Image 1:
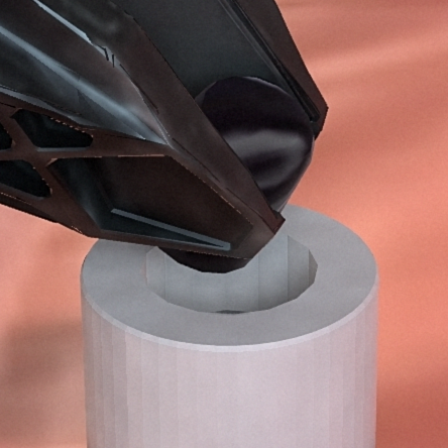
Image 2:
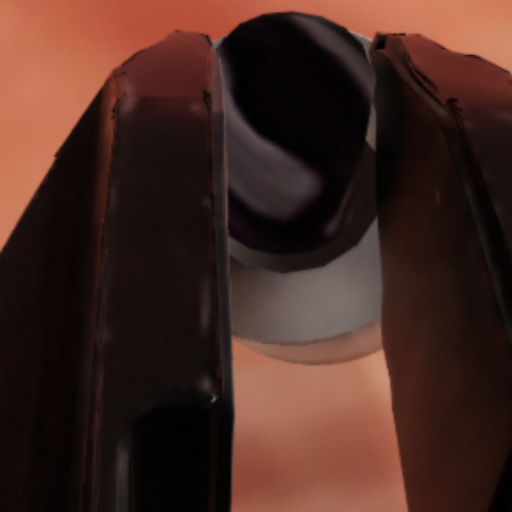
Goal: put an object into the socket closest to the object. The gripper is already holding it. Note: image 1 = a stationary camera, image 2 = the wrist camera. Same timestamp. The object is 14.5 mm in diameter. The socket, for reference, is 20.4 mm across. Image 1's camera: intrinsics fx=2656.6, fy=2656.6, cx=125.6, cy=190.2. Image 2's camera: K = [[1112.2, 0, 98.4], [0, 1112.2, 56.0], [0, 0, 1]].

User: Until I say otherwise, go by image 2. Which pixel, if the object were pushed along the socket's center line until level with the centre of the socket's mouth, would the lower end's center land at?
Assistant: (286, 205)
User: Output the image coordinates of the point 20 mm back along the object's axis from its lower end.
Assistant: (294, 49)
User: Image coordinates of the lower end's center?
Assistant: (279, 194)
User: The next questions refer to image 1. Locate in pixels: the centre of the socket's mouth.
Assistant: (229, 268)
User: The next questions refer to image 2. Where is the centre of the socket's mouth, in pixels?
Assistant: (284, 174)
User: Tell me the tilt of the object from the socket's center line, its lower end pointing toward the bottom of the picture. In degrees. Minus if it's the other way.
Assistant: 25
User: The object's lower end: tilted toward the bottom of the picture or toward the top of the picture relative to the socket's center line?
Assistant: Down
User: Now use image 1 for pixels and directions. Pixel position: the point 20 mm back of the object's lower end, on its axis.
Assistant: (262, 112)
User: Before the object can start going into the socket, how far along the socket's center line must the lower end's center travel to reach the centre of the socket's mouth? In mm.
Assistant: 5.5 mm
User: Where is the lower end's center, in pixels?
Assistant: (200, 223)
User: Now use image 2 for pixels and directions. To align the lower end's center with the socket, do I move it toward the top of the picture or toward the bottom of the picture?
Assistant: Up
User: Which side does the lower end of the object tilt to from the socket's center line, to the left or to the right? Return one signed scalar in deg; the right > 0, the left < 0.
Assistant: -12
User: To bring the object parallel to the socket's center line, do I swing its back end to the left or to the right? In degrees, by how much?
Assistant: Left, 12 degrees
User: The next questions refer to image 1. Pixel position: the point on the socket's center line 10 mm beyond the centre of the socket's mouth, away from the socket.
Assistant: (228, 193)
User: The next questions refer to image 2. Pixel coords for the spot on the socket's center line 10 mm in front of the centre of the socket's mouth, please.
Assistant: (271, 149)
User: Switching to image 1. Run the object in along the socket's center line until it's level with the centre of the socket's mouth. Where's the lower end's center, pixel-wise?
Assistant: (201, 264)
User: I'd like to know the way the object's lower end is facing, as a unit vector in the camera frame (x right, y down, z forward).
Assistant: [-0.32, 0.62, 0.71]
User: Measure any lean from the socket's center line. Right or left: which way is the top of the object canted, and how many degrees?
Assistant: Right, 21 degrees
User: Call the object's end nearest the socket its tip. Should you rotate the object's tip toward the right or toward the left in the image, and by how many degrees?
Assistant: Toward the right, 21°
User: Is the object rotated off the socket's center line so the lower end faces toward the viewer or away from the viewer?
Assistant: Away
